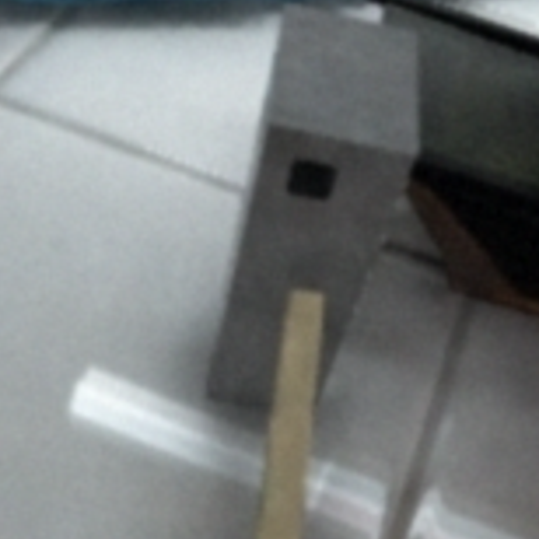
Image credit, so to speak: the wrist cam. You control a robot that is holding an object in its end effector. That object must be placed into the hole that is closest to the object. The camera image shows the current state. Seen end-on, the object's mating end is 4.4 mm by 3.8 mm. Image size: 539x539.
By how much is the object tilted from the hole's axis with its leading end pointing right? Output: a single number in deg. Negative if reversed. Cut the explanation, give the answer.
1

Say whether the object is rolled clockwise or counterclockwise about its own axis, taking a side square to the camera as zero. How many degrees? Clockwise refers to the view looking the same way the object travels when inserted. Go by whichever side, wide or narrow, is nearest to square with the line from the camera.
2° clockwise

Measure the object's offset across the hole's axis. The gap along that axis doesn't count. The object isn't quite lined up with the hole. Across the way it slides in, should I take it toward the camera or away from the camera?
toward

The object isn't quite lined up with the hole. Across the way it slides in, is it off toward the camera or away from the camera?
away
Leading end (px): (305, 303)
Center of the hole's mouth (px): (311, 180)
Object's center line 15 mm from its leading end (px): (294, 393)
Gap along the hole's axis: 17.9 mm
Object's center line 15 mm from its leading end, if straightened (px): (296, 396)
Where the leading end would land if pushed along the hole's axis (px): (313, 210)
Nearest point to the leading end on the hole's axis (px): (302, 274)
